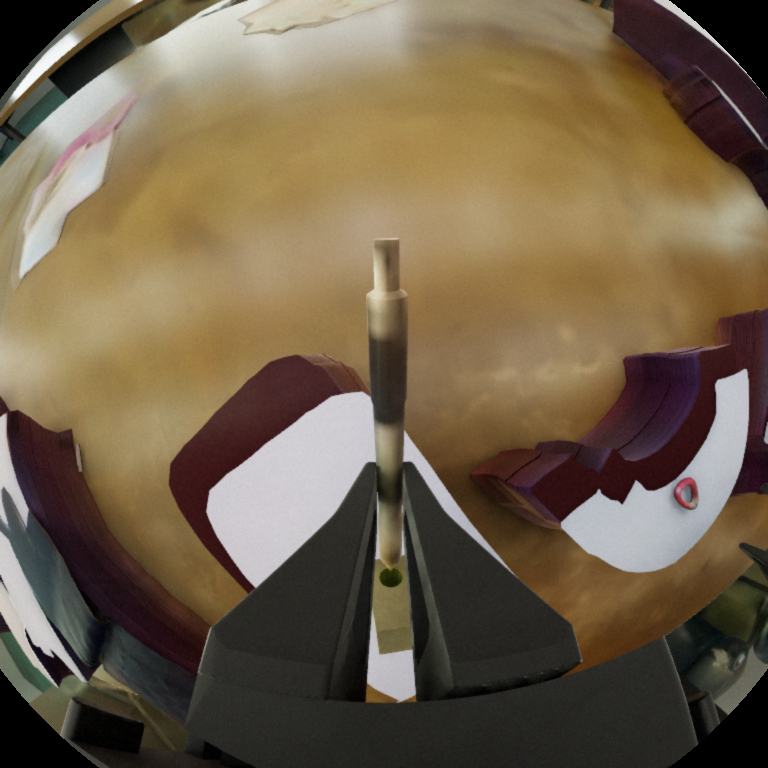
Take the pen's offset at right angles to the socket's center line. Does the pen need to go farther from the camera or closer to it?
Closer to the camera, by 3.9 mm.

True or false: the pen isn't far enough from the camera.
False

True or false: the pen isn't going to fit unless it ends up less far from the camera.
True
